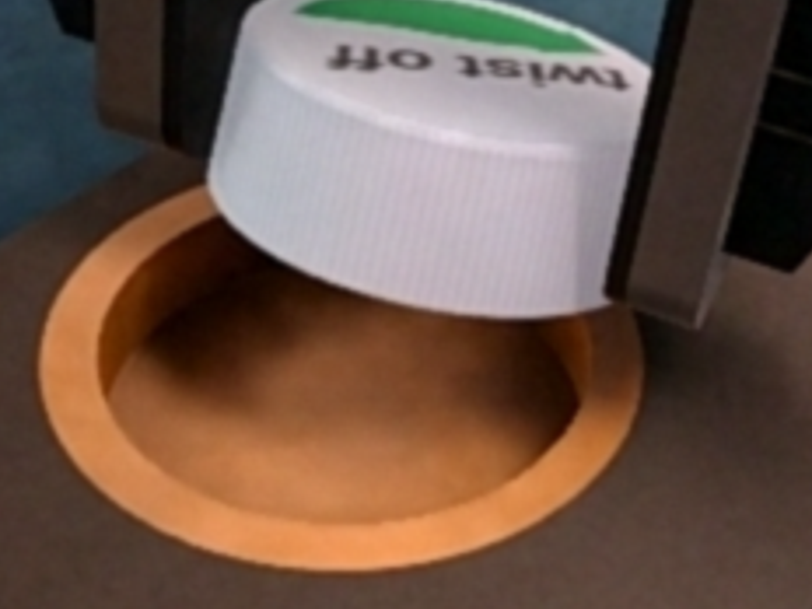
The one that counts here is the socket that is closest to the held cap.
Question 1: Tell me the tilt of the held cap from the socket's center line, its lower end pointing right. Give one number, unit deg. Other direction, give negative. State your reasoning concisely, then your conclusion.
Lower end at [433, 211]
10 mm back along its center line: [460, 86]
If it were straight, that would be at [439, 101]
The difference has a component of 21.5 px right
At about 14.07 px/mm, that's 21.5 / 14.07 = 1.5 mm
Its tail end leans asin(1.5 / 10) = 9° that way, so its lower end points left
So: -9
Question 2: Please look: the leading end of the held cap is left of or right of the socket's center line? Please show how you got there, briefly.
Lower end at [433, 211], socket at [349, 341]
Gap along the axis ≈ 7.0 mm
Pushed straight in, it lands at [429, 283]
Its miss has a component of 77.6 px right
Scale that way ≈ 13.49 px/mm
Offset = 77.6 / 13.49 = 5.8 mm
So: Right
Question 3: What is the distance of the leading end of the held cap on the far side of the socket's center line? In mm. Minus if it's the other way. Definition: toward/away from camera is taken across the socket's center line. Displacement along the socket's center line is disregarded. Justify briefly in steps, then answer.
Lower end at [433, 211], socket at [349, 341]
Gap along the axis ≈ 7.0 mm
Pushed straight in, it lands at [429, 283]
Its miss has a component of 60.3 px farther from the camera
Scale that way ≈ 8.89 px/mm
Offset = 60.3 / 8.89 = 6.8 mm
So: 6.8
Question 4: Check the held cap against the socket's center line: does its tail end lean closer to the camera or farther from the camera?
Farther
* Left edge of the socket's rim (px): [99, 333]
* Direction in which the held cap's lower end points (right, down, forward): [-0.24, 0.90, 0.37]
